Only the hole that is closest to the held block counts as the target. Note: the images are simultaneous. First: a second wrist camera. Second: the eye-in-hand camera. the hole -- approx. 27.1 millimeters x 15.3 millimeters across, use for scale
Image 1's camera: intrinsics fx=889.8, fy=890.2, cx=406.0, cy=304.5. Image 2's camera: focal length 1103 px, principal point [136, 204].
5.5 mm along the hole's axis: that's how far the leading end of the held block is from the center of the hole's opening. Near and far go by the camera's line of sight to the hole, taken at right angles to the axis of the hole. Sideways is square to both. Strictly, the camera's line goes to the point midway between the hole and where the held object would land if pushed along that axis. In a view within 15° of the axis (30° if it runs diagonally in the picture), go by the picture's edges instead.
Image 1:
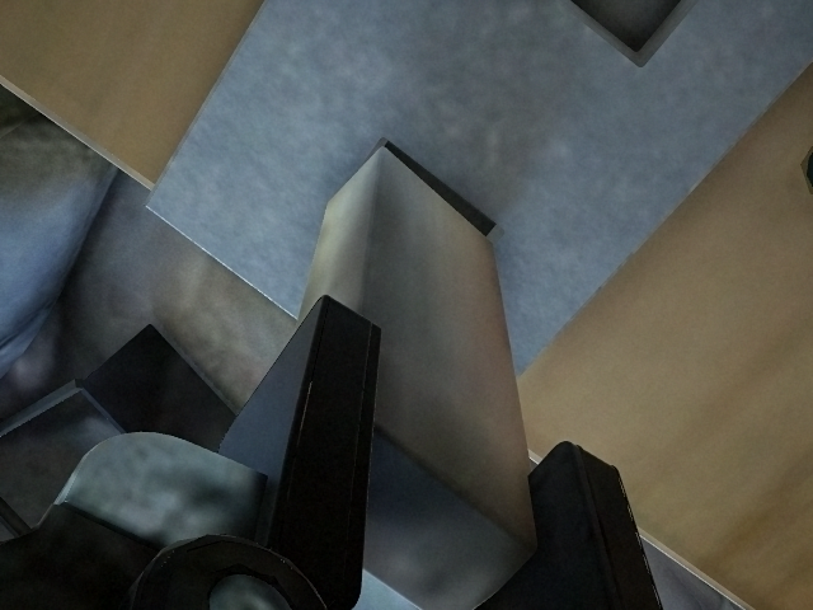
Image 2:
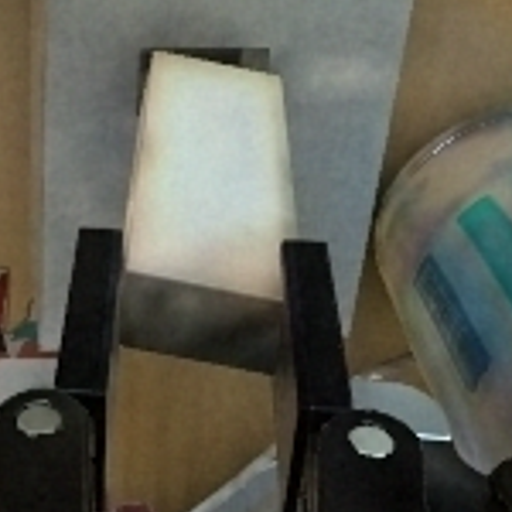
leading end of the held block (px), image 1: [411, 223]
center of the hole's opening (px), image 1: [419, 216]
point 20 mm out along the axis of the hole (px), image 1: [395, 252]
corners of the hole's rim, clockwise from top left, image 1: [382, 135], [506, 231], [454, 293], [334, 202]
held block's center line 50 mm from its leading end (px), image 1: [406, 383]
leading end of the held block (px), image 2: [210, 93]
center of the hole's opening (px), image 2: [202, 82]
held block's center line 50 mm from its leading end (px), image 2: [207, 229]
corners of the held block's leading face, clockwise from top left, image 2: [153, 49], [282, 75], [264, 136], [139, 111]
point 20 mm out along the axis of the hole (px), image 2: [222, 126]
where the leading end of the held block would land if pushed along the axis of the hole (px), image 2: [204, 82]
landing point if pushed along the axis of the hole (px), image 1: [417, 214]
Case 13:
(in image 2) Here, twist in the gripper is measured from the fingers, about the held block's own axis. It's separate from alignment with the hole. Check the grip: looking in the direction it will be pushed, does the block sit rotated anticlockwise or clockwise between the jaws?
It sits rotated clockwise between the jaws.
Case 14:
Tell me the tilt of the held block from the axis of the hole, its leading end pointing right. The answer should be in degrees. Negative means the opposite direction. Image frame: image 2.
11
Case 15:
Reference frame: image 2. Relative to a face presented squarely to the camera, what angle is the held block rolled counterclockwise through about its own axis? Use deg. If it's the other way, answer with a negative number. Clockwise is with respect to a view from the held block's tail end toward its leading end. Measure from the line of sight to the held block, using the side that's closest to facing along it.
-12
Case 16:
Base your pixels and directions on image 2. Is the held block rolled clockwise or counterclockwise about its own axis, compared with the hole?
clockwise
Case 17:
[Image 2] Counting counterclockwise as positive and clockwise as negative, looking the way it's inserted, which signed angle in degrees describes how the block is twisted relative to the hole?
-8°
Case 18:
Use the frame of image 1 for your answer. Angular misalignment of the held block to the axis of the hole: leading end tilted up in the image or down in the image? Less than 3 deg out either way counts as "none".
up
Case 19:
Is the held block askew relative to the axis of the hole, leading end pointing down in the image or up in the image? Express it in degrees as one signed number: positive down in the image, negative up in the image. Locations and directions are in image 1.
-6
